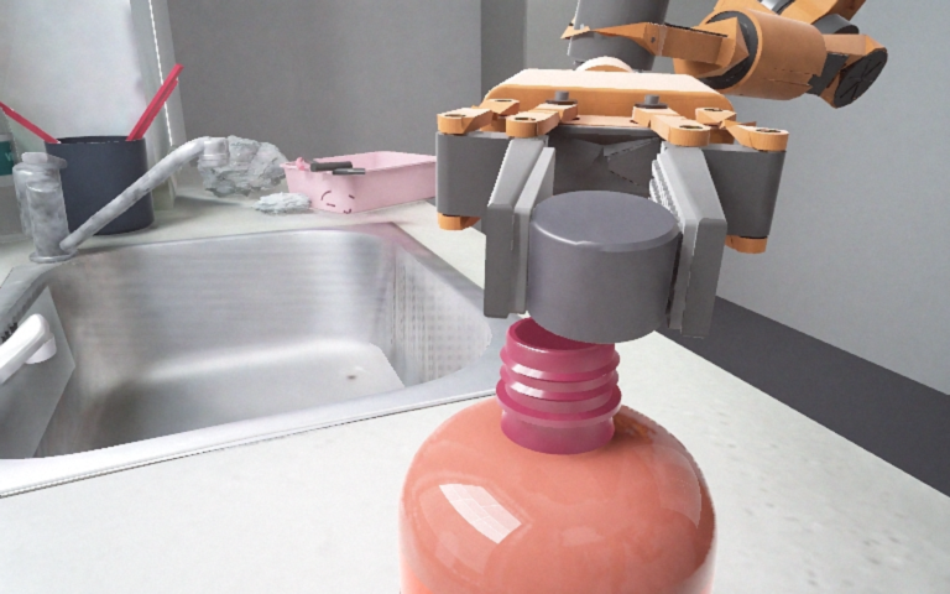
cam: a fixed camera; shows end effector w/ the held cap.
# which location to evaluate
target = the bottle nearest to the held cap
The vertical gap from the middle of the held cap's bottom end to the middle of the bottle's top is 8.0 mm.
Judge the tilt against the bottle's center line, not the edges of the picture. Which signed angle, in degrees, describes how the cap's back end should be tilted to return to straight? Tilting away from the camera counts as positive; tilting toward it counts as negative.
+10°

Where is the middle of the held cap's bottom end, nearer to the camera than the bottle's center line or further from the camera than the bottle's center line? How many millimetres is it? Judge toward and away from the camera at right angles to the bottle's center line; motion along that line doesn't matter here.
6 mm nearer

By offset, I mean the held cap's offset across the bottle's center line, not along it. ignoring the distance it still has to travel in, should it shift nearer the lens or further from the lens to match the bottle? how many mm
further from the lens, 6 mm

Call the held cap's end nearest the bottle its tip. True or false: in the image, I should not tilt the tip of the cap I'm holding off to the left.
True

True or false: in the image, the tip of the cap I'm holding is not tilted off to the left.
False

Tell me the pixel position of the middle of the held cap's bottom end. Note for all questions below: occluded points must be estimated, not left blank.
(594, 306)

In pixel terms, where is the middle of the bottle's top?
(560, 332)

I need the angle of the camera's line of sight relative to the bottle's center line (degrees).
68

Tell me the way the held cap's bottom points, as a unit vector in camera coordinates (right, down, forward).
[0.01, 0.87, 0.49]

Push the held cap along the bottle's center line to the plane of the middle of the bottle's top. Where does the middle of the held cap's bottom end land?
(592, 345)
